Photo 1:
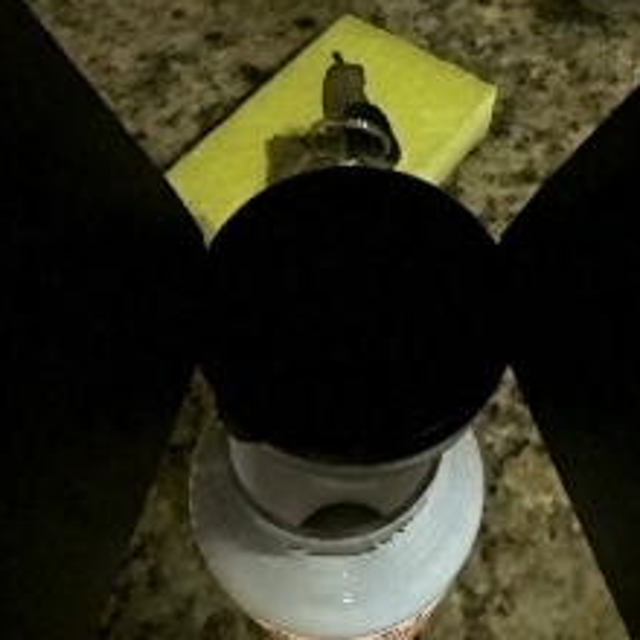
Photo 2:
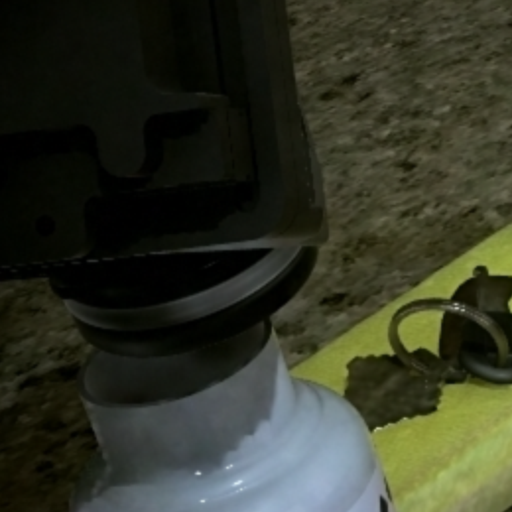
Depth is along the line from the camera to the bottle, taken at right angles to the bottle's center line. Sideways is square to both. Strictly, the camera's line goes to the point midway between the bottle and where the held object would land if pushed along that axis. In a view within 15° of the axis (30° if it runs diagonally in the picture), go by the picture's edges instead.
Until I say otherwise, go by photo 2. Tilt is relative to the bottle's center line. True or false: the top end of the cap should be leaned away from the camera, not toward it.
True

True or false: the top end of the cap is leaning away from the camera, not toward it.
False

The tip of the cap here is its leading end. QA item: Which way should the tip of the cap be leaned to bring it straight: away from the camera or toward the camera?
The tip should be leaned 6° toward the camera.

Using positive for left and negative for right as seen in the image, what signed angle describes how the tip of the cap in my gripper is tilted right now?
-2°

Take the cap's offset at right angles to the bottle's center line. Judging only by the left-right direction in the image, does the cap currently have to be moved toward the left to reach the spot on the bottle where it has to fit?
Yes

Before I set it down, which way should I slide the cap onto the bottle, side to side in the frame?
Left

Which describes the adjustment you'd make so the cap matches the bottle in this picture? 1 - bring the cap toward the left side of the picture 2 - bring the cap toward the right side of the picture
1

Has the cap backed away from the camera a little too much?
Yes

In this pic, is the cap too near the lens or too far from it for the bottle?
Too far

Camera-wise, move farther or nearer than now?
Nearer
